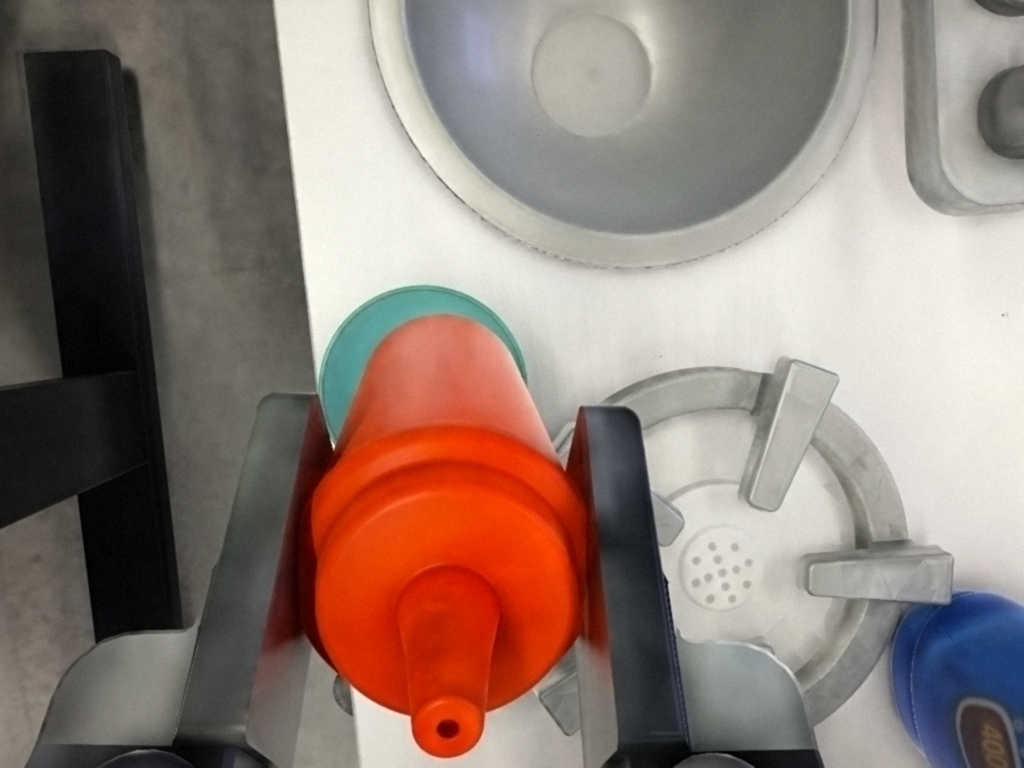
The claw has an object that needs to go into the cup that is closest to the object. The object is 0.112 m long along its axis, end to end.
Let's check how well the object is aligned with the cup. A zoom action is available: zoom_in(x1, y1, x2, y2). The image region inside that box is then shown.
zoom_in(200, 140, 740, 680)
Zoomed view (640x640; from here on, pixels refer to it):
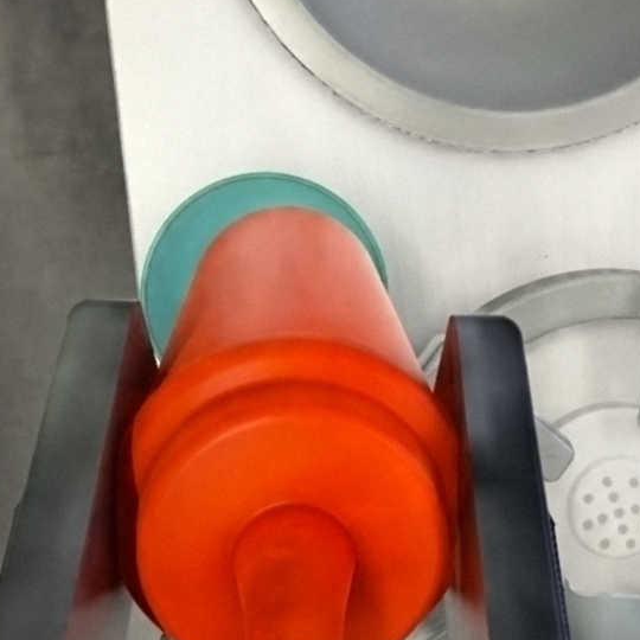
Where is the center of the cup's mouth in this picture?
(265, 296)
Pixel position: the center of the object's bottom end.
(287, 297)
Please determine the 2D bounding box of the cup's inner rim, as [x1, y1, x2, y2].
[148, 178, 383, 412]
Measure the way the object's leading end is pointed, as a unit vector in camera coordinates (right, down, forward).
[-0.10, -0.24, 0.97]
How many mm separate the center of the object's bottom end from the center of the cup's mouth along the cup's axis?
Hard to tell when looking along the axis: roughly 0 to 14 mm. A side view would settle it.
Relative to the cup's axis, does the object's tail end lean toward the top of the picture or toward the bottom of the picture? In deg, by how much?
down, 10 degrees
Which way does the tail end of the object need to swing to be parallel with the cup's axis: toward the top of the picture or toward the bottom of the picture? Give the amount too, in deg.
up, 10 degrees
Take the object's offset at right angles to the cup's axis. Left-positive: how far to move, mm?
4 mm
